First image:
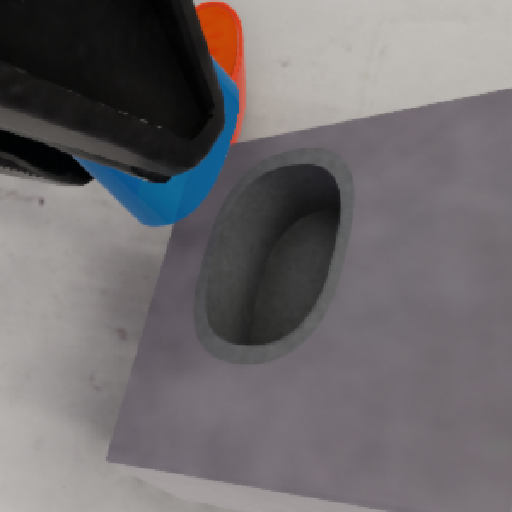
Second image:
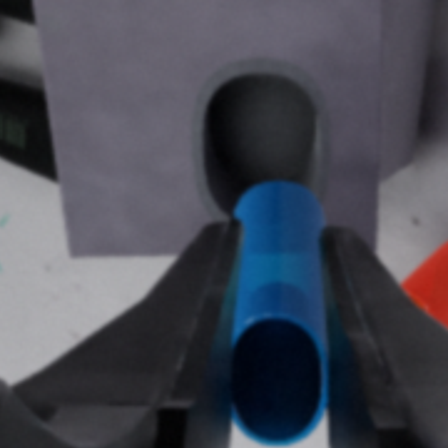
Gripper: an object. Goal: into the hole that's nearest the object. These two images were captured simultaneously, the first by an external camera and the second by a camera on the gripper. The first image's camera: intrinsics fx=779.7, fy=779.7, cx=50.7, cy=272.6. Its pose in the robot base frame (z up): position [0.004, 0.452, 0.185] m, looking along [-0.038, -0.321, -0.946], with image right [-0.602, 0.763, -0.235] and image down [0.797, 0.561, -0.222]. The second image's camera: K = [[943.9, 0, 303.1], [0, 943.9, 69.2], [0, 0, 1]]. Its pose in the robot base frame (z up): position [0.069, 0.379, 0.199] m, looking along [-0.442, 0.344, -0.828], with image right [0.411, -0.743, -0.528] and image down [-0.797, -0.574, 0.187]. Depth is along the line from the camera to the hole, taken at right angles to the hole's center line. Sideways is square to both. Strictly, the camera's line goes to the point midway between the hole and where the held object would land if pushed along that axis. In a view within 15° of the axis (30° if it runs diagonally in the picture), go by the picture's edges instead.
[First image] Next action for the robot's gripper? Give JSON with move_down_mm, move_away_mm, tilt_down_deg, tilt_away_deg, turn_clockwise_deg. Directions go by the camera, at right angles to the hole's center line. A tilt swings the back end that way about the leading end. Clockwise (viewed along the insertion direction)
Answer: {"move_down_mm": 2.3, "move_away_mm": -6.2, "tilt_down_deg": 2, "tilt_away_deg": -1, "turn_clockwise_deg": 0}
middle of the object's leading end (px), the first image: [185, 150]
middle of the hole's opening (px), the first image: [270, 251]
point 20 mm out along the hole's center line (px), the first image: [200, 186]
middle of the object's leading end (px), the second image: [279, 246]
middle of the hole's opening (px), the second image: [261, 151]
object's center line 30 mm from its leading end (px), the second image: [276, 379]
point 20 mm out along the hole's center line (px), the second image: [259, 212]
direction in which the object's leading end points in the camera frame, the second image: [-0.01, -0.47, 0.88]
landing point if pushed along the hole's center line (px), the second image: [279, 177]
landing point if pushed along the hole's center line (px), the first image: [260, 222]
